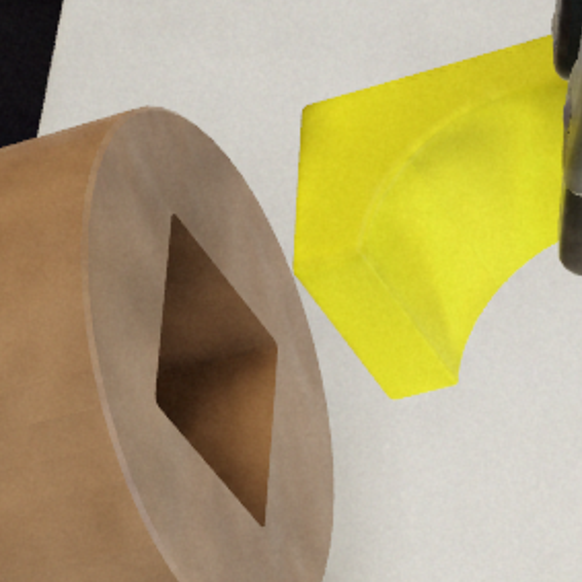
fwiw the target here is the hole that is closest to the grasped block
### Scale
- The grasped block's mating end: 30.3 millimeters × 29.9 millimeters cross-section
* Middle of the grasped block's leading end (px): (343, 255)
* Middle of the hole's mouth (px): (219, 371)
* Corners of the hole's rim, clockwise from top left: (171, 208), (277, 344), (265, 532), (154, 402)
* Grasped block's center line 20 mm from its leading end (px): (481, 215)
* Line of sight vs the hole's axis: 67°
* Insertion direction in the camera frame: [-0.88, 0.22, 0.42]
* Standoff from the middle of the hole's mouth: 23 mm
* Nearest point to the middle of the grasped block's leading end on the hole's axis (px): (373, 332)
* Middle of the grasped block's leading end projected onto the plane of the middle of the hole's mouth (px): (188, 296)
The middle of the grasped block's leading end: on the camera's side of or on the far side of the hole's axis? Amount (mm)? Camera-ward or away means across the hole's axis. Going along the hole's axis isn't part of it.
4 mm to the camera's side
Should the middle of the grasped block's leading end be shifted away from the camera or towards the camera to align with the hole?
Away
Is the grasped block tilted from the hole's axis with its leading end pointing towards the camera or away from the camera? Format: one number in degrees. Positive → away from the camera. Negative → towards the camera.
0
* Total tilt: 1°
